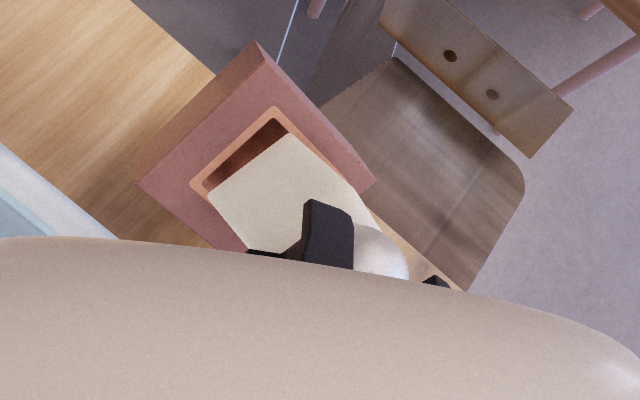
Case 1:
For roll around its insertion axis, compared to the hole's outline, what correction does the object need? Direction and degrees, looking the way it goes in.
Counterclockwise 10°
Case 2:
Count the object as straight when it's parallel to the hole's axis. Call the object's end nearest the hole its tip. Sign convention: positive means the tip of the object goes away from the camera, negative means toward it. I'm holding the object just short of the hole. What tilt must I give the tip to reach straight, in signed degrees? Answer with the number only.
-6
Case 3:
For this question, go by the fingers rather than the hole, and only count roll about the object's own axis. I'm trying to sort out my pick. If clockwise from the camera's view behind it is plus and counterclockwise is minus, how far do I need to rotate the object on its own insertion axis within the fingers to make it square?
-18°
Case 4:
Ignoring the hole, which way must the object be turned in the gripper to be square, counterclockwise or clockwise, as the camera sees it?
It must be turned counterclockwise in the gripper.
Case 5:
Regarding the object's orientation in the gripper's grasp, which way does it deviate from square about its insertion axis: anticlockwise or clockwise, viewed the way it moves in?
Clockwise
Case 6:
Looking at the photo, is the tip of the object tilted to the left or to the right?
To the left.
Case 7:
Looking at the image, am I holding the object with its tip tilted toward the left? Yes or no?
Yes
